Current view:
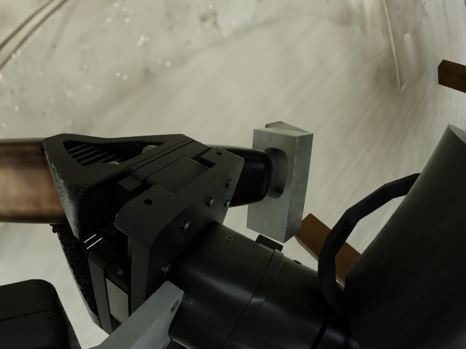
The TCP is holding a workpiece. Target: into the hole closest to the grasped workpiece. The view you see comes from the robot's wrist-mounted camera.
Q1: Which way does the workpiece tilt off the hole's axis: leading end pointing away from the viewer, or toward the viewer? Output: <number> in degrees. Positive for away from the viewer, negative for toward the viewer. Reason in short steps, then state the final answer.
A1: If it were straight, the workpiece would be seen about 36° from end-on
It's seen about 54° from end-on
Its back end leans 54 - 36 = 18° away from the viewer, so its leading end points toward the viewer
So: -18
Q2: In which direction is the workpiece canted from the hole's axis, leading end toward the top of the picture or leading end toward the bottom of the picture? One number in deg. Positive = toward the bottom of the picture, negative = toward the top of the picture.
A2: 13
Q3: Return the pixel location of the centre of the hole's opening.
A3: (272, 173)
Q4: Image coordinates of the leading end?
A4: (268, 175)
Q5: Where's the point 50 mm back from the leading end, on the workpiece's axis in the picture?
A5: (208, 177)
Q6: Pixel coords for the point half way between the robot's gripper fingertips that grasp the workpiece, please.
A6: (54, 176)
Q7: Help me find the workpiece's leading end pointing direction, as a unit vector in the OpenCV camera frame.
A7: [0.88, 0.00, 0.47]
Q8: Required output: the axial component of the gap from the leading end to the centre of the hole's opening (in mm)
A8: 10.5 mm
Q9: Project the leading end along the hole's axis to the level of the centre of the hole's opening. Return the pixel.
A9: (275, 173)
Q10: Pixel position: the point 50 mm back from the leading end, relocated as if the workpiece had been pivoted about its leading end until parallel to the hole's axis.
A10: (224, 190)
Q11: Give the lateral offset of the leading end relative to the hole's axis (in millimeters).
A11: 2.2 mm
